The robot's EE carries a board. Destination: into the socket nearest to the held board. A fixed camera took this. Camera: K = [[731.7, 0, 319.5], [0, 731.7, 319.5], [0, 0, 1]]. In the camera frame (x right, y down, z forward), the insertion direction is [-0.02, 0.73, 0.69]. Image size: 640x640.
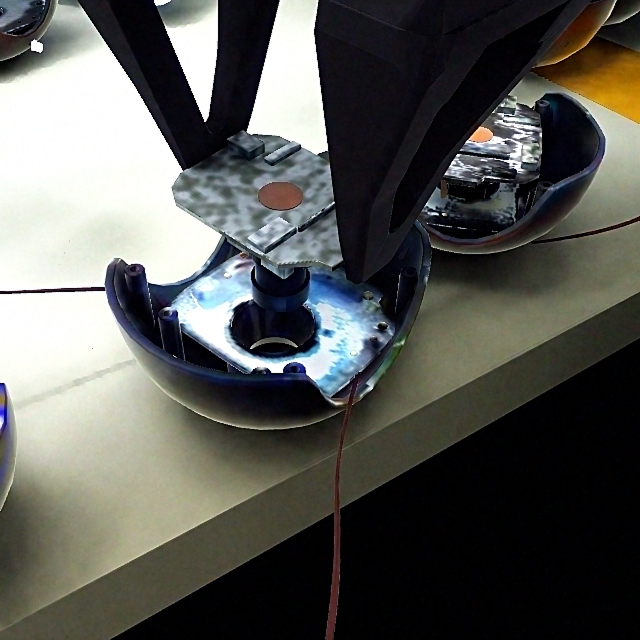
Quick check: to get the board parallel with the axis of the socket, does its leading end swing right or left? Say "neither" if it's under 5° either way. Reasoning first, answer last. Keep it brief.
Leading end at (280, 292)
30 mm back along its center line: (280, 206)
If it were straight, that would be at (278, 201)
The difference has a component of 1.9 px right
At about 4.03 px/mm, that's 1.9 / 4.03 = 0.5 mm
Its tail end leans asin(0.5 / 30) = 1° that way, so its leading end points left
Final answer: neither

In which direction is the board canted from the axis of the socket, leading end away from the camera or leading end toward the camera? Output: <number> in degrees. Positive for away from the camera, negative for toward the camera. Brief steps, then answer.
Leading end at (280, 292)
30 mm back along its center line: (280, 206)
If it were straight, that would be at (278, 201)
The difference has a component of 4.8 px toward the camera
At about 2.31 px/mm, that's 4.8 / 2.31 = 2.1 mm
Its tail end leans asin(2.1 / 30) = 4° that way, so its leading end points away from the camera
Final answer: 4

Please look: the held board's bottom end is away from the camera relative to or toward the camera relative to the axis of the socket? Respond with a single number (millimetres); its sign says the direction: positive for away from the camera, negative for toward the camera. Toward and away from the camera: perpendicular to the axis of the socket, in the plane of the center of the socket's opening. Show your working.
Leading end at (280, 292), socket at (273, 322)
Gap along the axis ≈ 10.1 mm
Pushed straight in, it lands at (280, 318)
Its miss has a component of 3.5 px away from the camera
Scale that way ≈ 2.4 px/mm
Offset = 3.5 / 2.4 = 1.5 mm
Final answer: 1.5

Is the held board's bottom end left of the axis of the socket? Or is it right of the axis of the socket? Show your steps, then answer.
Leading end at (280, 292), socket at (273, 322)
Gap along the axis ≈ 10.1 mm
Pushed straight in, it lands at (280, 318)
Its miss has a component of 7.7 px right
Scale that way ≈ 3.5 px/mm
Offset = 7.7 / 3.5 = 2.2 mm
Final answer: right

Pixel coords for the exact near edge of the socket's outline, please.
(273, 352)

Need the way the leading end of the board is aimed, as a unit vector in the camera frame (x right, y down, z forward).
[-0.04, 0.68, 0.74]

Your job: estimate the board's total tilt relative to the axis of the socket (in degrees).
4°
